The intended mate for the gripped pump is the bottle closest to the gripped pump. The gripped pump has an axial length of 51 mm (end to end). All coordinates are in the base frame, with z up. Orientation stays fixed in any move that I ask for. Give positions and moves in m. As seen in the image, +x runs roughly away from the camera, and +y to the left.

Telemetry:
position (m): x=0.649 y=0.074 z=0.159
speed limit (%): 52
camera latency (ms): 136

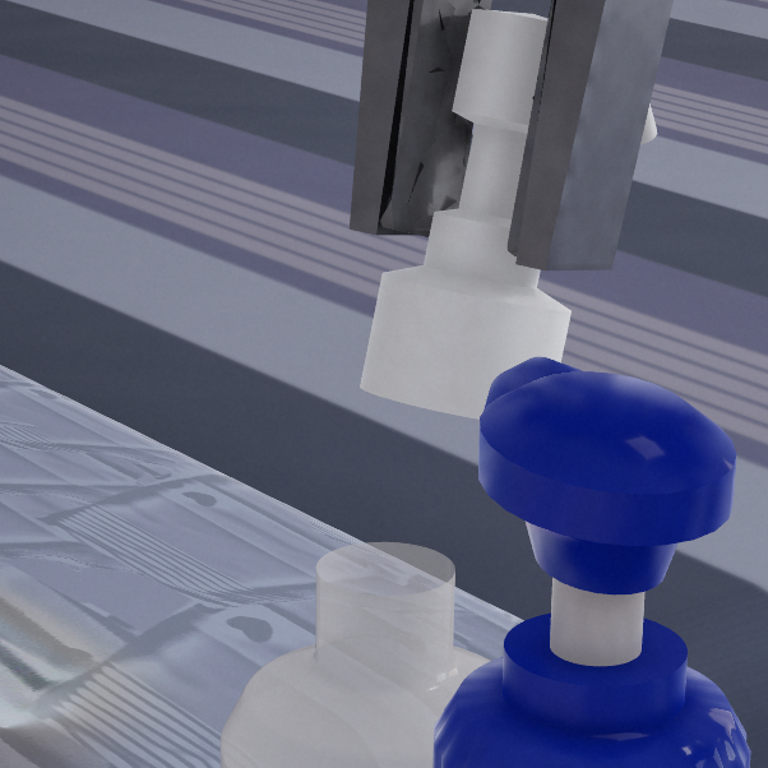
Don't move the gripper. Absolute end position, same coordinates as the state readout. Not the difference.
x=0.649 y=0.074 z=0.159
